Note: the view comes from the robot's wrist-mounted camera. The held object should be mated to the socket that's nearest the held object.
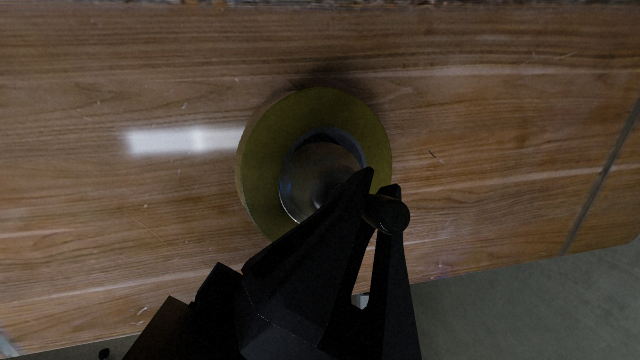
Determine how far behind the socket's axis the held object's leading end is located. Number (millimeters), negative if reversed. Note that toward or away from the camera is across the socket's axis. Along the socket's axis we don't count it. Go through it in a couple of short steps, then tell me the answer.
Leading end at (322,185), socket at (327,175)
Gap along the axis ≈ 10.2 mm
Pushed straight in, it lands at (317,183)
Its miss has a component of 6.8 px toward the viewer
Scale that way ≈ 0.94 px/mm
Offset = 6.8 / 0.94 = 7.2 mm
Answer: -7.2

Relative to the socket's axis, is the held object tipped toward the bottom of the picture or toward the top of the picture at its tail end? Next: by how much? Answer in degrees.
0 degrees

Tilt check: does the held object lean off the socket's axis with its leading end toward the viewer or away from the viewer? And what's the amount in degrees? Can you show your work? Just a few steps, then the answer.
If it were straight, the held object would be seen about 29° from end-on
It's seen about 14° from end-on
Its tail end leans 29 - 14 = 15° toward the viewer, so its leading end points away from the viewer
Answer: away, 15 degrees
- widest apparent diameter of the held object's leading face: 87 px
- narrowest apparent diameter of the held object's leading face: 84 px
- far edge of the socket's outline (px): (360,188)
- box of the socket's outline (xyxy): [286, 131, 363, 217]
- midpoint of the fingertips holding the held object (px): (378,178)
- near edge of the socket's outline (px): (289,161)
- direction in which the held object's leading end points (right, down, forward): [-0.20, -0.07, 0.98]
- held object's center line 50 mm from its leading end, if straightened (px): (353,199)
